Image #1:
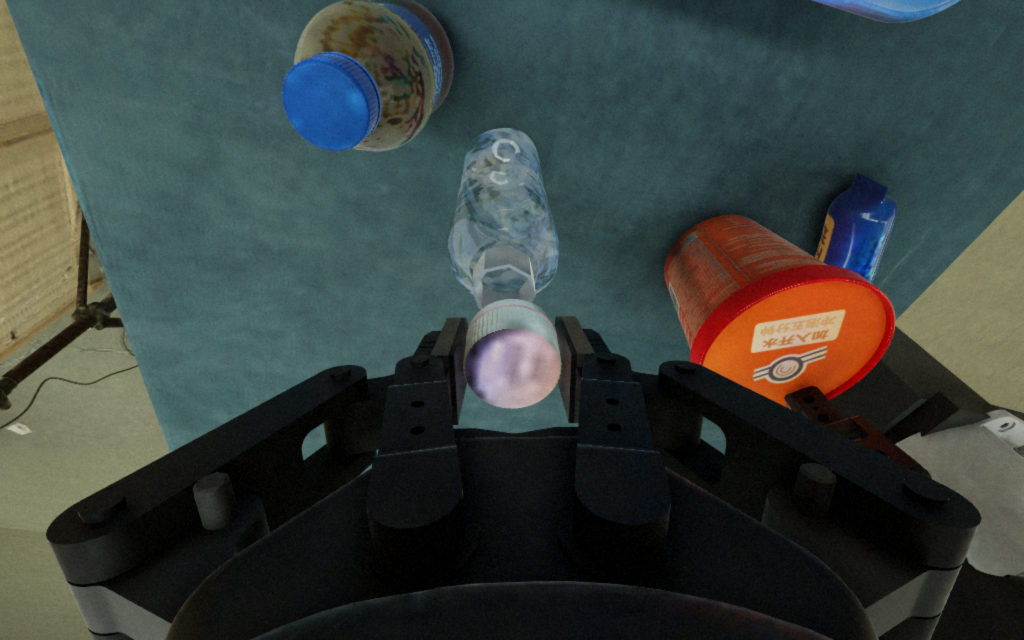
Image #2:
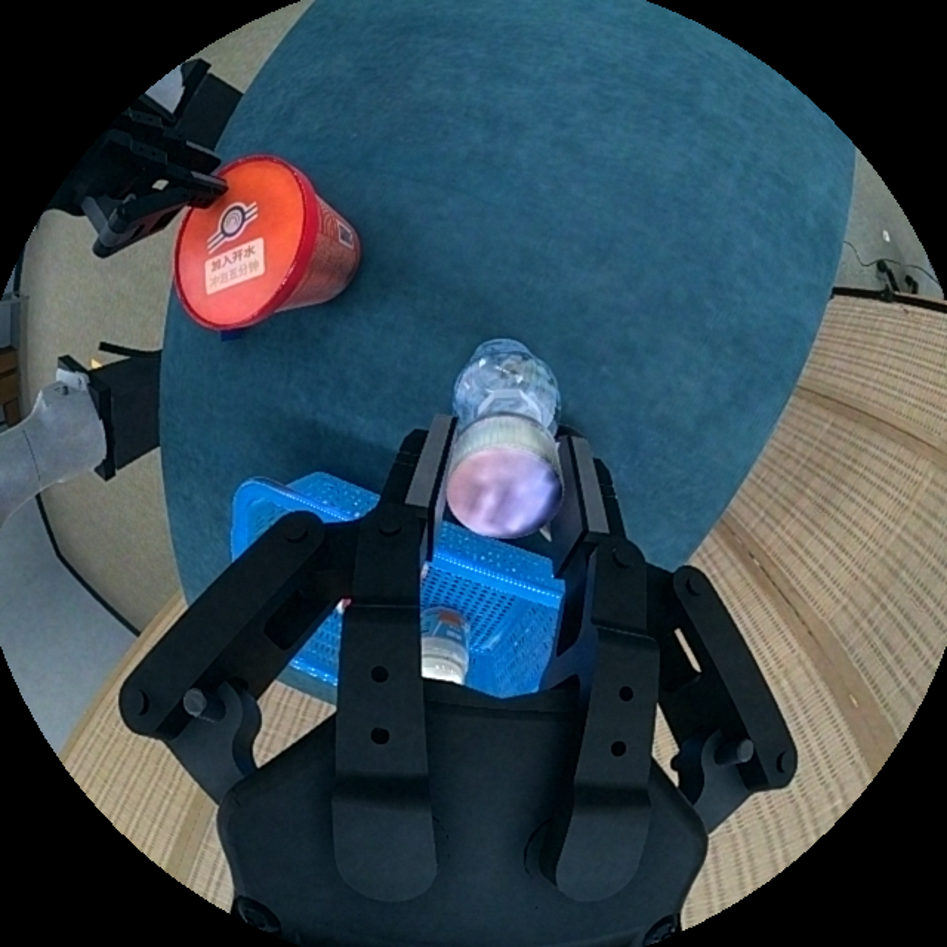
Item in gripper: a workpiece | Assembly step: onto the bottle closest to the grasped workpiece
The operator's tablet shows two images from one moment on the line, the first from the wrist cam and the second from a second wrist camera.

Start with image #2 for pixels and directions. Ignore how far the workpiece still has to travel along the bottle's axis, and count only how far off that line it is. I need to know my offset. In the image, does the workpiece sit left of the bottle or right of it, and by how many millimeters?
Left of it, 2 mm

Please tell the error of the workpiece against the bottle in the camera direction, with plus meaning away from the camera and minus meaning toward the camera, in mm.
-1 mm

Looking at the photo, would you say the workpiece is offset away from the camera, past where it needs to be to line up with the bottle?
No

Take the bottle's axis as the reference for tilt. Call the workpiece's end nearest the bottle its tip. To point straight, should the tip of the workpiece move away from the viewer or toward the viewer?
away

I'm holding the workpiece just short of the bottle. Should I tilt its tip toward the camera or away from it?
Away from the camera.

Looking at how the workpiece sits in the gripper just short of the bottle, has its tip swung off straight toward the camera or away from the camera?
Its tip has swung 9° toward the camera.

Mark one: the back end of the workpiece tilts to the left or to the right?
left

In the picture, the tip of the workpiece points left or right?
right
